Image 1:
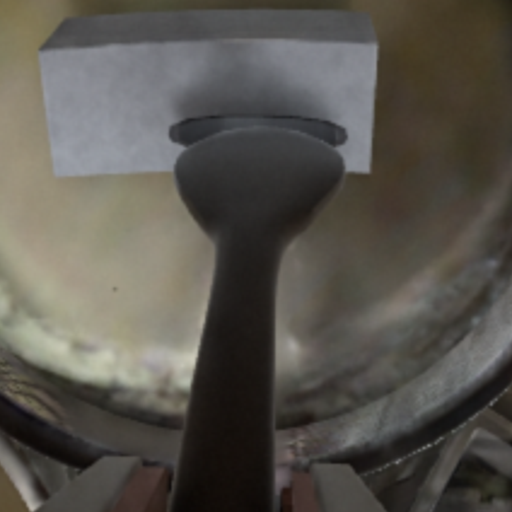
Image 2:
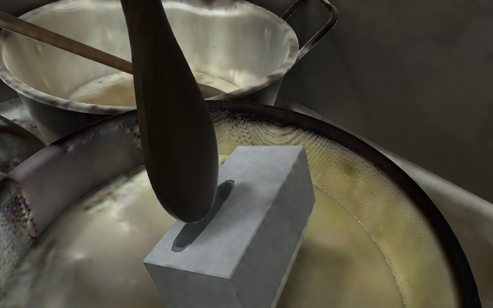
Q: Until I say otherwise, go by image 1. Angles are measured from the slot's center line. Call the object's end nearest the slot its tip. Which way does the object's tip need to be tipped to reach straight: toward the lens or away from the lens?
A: Toward the lens, by 5°.
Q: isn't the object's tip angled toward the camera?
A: no
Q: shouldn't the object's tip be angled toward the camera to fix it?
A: yes
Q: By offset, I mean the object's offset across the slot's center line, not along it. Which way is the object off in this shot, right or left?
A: It's off to the right.
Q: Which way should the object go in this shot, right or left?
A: It should go left.
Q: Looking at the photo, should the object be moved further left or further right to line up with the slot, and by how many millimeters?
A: Further left, 1.6 mm
